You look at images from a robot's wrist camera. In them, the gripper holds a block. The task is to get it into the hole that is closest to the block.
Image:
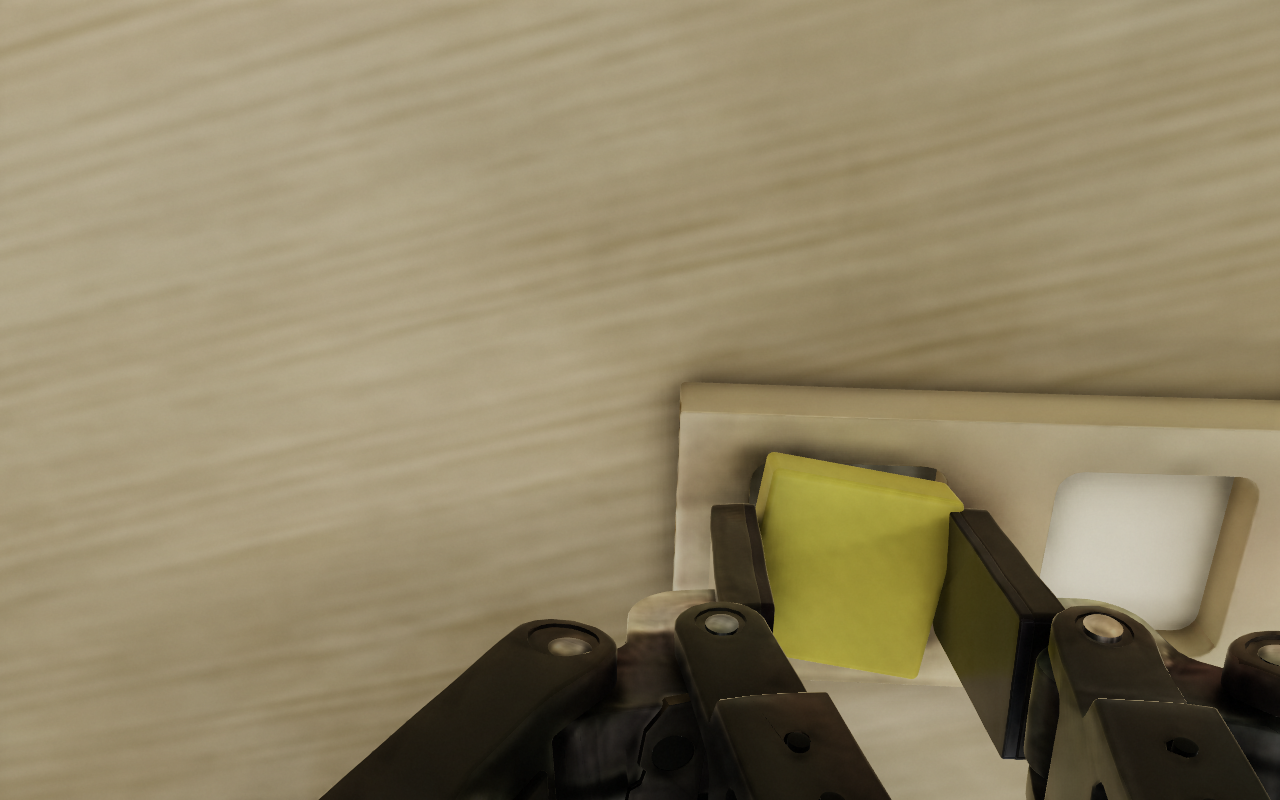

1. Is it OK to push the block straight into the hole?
No. Swing the block's rear end 4.3° left and 8.1° away from the camera, pivoting on its leading end. Turn it 9.0° counterclockwise, as seen from its rear end. Shift the block 4.9 mm away from the camera. Then guide it straight in.

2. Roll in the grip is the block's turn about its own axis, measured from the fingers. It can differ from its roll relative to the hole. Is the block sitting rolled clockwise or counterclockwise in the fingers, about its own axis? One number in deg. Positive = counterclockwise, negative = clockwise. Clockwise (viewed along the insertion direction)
-10.2

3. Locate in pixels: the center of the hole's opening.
[841, 557]

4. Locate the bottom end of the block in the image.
[836, 552]

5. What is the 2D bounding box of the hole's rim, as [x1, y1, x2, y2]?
[738, 460, 952, 648]

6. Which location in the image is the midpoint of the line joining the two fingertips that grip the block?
[842, 559]

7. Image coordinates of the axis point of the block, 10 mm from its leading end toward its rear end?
[847, 576]

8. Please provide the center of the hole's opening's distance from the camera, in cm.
18.8 cm

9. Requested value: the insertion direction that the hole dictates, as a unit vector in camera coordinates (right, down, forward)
[0.04, -0.39, 0.92]

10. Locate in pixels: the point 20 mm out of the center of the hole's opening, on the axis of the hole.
[857, 624]

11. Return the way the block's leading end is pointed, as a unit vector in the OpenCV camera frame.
[0.01, -0.24, 0.97]

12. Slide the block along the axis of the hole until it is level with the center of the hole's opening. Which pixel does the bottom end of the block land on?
[832, 534]
